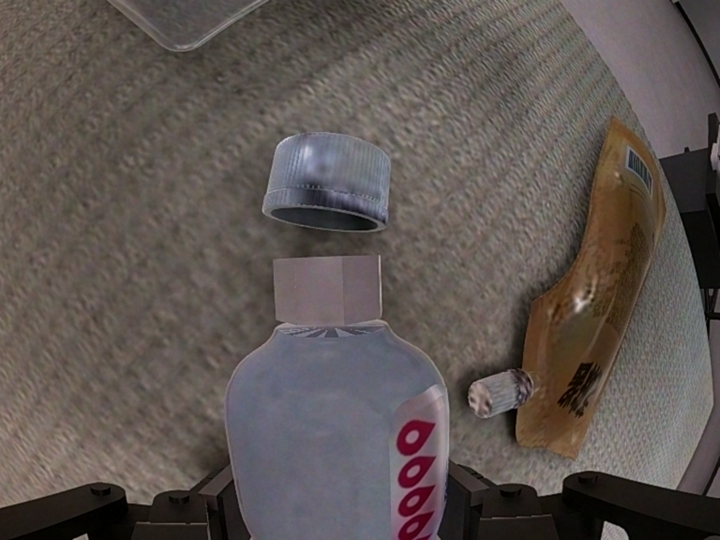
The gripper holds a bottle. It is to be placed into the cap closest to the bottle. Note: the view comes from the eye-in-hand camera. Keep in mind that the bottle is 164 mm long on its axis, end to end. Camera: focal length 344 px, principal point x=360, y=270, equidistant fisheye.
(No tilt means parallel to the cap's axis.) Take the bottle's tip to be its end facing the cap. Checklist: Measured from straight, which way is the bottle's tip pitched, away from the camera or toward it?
The tip is pitched 3° toward the camera.
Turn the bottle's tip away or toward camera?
away
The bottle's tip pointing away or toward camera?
toward
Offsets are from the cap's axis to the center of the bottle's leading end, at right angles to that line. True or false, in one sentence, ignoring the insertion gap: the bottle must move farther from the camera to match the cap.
True, it must move farther from the camera.
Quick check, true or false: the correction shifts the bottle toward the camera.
False
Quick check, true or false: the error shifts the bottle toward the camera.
True
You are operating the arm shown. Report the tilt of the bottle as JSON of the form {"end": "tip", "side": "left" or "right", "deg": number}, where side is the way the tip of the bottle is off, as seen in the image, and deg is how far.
{"end": "tip", "side": "left", "deg": 9}
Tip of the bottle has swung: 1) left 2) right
1
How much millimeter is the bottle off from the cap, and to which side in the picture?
2.1 mm to the right
